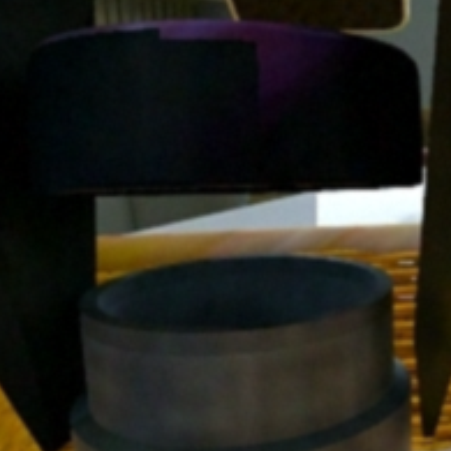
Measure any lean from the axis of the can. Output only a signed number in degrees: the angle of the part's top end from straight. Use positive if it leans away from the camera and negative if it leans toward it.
8

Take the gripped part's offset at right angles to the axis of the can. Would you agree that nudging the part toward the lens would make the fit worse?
No

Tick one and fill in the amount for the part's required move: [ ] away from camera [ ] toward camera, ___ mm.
Toward camera, 3.2 mm
